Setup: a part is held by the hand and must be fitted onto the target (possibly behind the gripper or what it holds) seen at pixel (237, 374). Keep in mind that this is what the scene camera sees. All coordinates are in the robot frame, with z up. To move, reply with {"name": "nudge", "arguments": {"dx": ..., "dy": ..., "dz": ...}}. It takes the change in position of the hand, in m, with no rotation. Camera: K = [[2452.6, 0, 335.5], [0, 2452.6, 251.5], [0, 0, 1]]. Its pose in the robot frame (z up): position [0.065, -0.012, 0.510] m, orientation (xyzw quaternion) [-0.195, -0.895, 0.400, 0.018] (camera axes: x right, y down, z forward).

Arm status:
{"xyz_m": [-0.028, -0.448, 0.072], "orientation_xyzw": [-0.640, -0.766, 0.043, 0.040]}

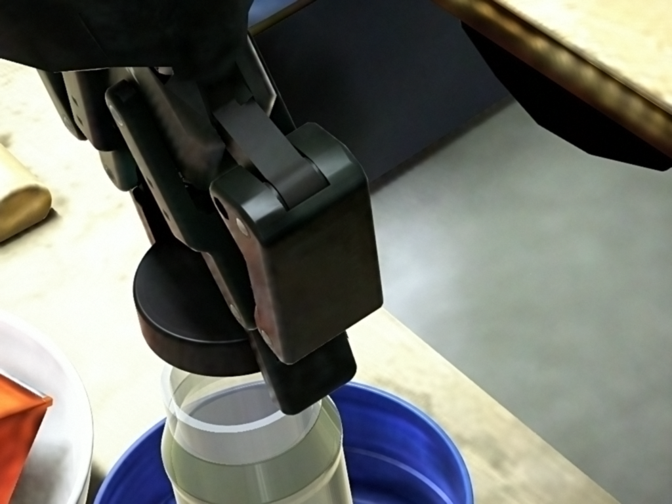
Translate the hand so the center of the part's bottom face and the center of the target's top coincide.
{"name": "nudge", "arguments": {"dx": 0.004, "dy": -0.002, "dz": -0.025}}
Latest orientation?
[-0.640, -0.766, 0.043, 0.040]
